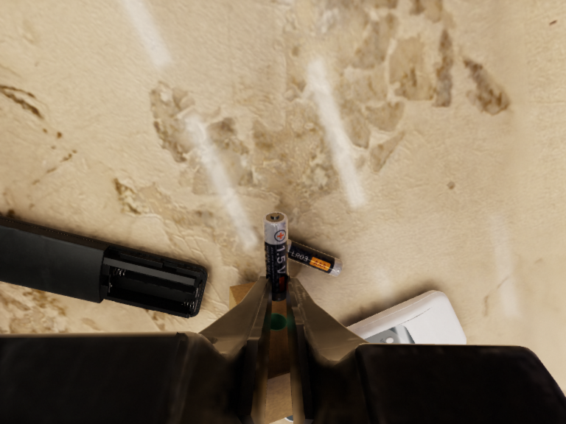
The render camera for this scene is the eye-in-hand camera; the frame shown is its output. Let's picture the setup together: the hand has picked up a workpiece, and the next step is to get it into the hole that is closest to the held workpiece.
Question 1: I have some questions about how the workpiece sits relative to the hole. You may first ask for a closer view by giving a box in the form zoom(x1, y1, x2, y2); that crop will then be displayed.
zoom(200, 200, 360, 360)
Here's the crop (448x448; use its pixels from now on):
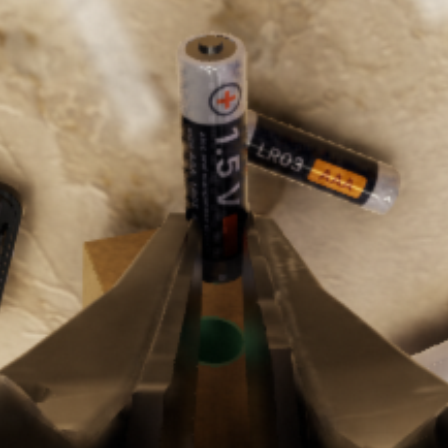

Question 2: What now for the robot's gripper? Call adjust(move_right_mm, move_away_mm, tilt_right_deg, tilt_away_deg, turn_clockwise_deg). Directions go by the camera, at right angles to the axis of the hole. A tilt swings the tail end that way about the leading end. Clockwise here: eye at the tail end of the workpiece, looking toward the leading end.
adjust(0.3, -0.5, 6, 7, 0)

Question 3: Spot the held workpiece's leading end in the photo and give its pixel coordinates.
(218, 263)

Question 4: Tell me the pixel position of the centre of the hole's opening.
(212, 340)

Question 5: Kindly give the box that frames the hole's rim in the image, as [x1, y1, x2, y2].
[182, 319, 243, 363]

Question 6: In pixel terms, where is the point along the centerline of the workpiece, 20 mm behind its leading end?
(215, 171)

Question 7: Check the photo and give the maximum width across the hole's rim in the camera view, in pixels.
61

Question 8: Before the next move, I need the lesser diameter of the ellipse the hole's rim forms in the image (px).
44

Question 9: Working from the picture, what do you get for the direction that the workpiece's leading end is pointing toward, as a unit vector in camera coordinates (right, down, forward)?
[0.02, 0.87, 0.50]

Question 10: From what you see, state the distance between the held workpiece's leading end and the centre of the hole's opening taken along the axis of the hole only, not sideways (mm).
16.6

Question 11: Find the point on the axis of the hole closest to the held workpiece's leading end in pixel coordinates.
(220, 265)

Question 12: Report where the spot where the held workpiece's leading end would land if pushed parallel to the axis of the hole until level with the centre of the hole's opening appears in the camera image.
(211, 338)
